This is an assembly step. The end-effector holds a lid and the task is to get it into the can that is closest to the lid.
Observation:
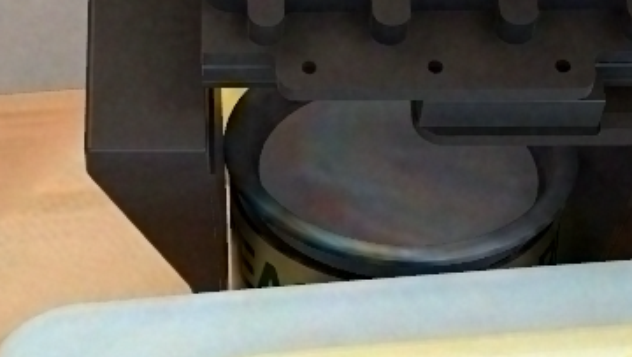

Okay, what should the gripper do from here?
Move the lid 4.2 mm farther from the camera. Then push it straight in.

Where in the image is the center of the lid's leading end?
x=396, y=177

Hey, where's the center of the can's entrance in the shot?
x=393, y=173

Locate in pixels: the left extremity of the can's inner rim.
x=235, y=165

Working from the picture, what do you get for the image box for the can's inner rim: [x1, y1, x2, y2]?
[236, 79, 555, 280]

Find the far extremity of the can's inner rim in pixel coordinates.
x=397, y=78

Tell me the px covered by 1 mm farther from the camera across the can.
3.2

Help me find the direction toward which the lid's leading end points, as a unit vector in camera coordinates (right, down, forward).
[0.05, 0.81, 0.58]

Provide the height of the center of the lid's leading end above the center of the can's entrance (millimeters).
2.5

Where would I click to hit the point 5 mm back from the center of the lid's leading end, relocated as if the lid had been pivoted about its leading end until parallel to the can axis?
x=397, y=157

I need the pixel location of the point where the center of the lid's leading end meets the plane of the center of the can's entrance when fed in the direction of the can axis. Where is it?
x=396, y=187
